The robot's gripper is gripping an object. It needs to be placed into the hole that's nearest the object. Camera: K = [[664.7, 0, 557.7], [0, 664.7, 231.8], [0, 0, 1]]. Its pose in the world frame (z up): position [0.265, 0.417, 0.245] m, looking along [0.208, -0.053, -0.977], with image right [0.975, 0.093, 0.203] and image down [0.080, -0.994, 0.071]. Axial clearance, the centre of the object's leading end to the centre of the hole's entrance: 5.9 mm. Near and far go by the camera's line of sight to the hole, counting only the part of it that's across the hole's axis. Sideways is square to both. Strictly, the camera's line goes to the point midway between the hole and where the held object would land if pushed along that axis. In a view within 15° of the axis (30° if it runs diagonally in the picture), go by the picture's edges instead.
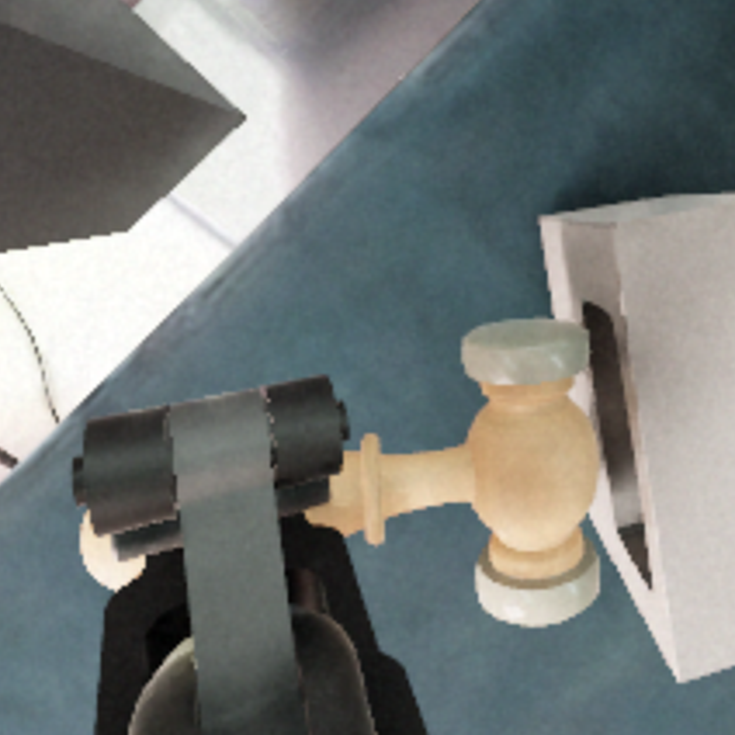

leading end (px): (595, 451)
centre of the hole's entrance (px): (614, 435)
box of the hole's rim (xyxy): [579, 294, 656, 602]
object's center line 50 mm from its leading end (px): (411, 481)
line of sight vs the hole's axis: 78°
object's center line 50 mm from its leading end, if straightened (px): (413, 494)
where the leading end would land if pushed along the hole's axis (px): (615, 446)

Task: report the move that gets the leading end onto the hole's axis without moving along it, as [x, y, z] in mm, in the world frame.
[-0.8, 3.2, 0.4]

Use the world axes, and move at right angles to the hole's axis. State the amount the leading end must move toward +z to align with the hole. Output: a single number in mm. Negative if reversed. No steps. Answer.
+0.4

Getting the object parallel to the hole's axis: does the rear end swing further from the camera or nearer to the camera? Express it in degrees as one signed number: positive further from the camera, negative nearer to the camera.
+6

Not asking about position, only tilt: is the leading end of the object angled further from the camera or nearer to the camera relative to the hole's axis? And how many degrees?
further, 6°

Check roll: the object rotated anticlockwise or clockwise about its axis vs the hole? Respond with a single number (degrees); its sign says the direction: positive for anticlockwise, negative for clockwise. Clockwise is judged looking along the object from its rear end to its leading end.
-1

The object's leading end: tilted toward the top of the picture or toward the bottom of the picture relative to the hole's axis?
down

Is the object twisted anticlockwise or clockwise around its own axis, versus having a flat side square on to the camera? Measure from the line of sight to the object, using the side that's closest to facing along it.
clockwise

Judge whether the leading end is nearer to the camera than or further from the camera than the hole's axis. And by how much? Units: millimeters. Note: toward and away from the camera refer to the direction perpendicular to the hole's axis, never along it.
Unclear from this view: somewhere between 11.0 mm nearer and 8.0 mm further. A closer look or another angle would help.

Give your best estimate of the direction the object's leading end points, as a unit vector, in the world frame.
[0.99, 0.14, -0.07]

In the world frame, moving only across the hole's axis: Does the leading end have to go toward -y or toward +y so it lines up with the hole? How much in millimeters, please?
+y, 3.2 mm

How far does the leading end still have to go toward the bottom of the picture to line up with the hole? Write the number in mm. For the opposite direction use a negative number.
-2.8
